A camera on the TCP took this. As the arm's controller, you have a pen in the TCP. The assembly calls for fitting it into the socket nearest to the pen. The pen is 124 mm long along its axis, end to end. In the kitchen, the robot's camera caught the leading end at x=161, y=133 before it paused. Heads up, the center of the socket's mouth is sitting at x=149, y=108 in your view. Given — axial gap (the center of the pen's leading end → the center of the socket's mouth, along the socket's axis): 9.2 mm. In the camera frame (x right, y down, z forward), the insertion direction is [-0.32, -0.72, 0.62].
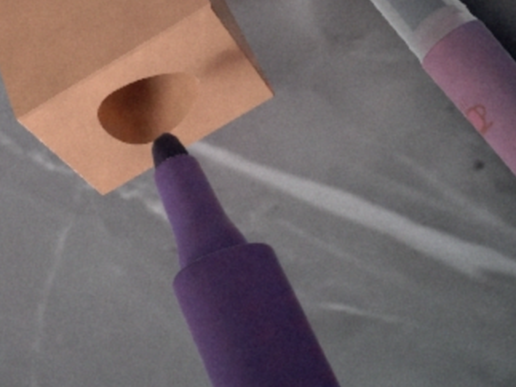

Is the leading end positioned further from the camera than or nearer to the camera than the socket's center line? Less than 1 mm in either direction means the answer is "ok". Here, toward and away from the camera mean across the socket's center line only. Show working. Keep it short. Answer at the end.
Leading end at x=161, y=133, socket at x=149, y=108
Gap along the axis ≈ 9.2 mm
Pushed straight in, it lands at x=142, y=90
Its miss has a component of 19.5 px nearer to the camera
Scale that way ≈ 3.67 px/mm
Offset = 19.5 / 3.67 = 5.3 mm
Answer: Nearer
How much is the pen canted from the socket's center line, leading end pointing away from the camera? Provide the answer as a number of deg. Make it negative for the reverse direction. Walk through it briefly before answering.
If it were straight, the pen would be seen about 55° from end-on
It's seen about 55° from end-on
Its back end leans 55 - 55 = 0°
Answer: 0
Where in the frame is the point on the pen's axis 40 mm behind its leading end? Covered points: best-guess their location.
x=261, y=357
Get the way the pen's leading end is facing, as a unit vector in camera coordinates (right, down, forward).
[-0.33, -0.72, 0.62]
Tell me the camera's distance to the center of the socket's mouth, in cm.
18.8 cm
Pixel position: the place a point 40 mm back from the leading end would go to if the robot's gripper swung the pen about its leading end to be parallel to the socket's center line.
x=260, y=357
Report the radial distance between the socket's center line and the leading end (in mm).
5.3 mm
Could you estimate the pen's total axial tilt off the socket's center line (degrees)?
0°
